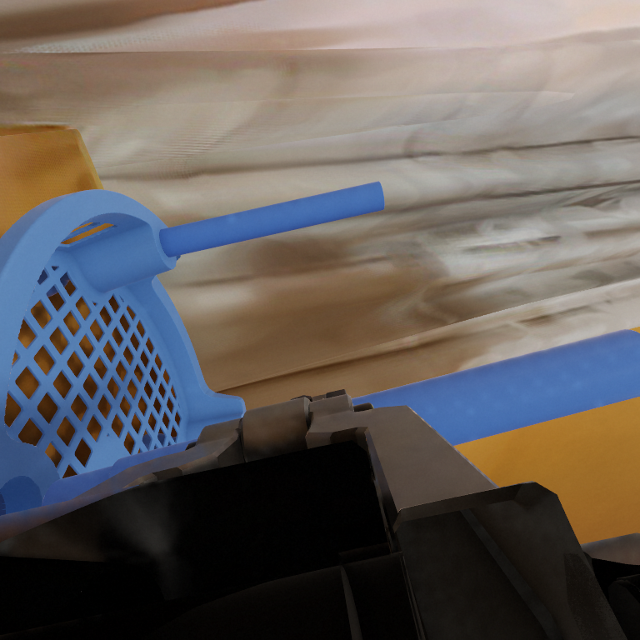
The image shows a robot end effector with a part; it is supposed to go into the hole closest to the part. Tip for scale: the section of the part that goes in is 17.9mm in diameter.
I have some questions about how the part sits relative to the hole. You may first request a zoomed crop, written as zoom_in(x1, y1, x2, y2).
zoom_in(0, 460, 160, 620)
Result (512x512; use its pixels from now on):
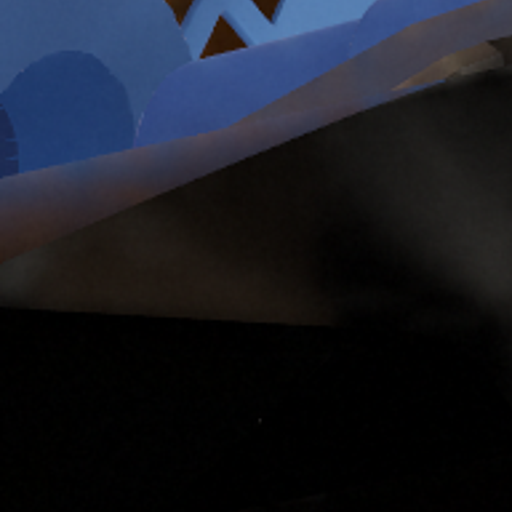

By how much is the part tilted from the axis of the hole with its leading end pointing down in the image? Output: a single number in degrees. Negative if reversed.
+2

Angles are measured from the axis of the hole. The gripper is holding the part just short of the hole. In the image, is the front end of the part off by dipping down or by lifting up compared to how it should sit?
down

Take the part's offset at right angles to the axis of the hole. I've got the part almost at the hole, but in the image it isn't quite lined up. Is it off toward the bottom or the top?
bottom

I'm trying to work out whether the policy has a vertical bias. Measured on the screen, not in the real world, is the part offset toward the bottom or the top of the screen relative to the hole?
Bottom

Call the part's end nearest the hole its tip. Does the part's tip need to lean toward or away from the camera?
It needs to lean away from the camera.

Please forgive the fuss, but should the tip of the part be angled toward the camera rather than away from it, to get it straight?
No
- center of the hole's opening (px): (61, 156)
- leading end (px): (189, 164)
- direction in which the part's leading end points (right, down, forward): [-0.97, 0.24, -0.05]

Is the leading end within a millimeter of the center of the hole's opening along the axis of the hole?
no
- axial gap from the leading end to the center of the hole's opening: 12.2 mm
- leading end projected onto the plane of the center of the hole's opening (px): (62, 192)
